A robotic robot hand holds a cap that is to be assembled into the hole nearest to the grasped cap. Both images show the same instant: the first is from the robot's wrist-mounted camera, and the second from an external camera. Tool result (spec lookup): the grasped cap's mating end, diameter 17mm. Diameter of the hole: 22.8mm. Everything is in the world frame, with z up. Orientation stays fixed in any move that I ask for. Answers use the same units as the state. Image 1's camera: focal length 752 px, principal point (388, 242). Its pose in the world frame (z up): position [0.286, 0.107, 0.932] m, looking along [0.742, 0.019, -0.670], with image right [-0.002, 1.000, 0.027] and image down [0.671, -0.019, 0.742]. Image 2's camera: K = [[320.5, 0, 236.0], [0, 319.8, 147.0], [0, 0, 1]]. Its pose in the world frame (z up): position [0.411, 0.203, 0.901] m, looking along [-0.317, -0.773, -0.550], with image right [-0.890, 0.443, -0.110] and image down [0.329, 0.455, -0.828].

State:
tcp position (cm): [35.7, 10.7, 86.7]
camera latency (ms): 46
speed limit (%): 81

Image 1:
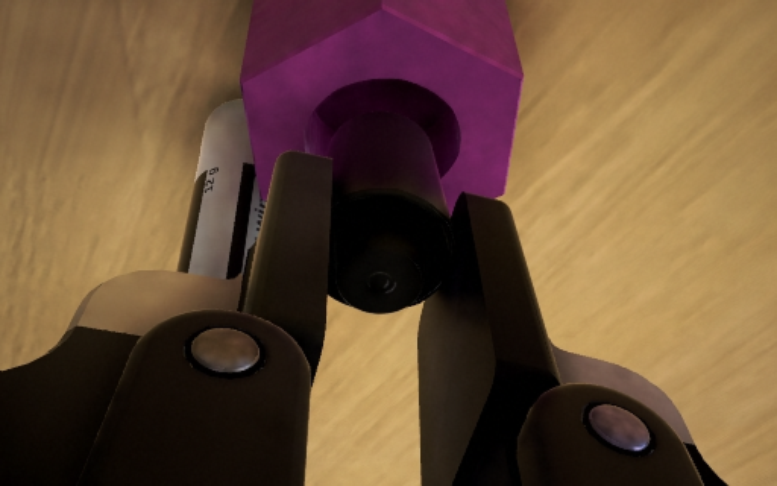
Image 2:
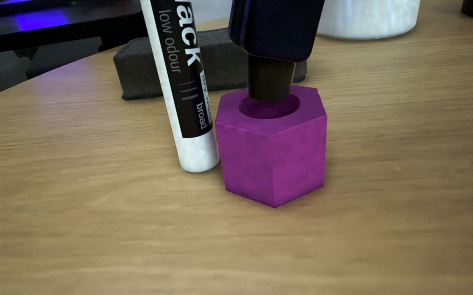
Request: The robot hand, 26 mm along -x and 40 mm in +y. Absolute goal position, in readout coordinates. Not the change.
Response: [33.1, 14.7, 86.7]
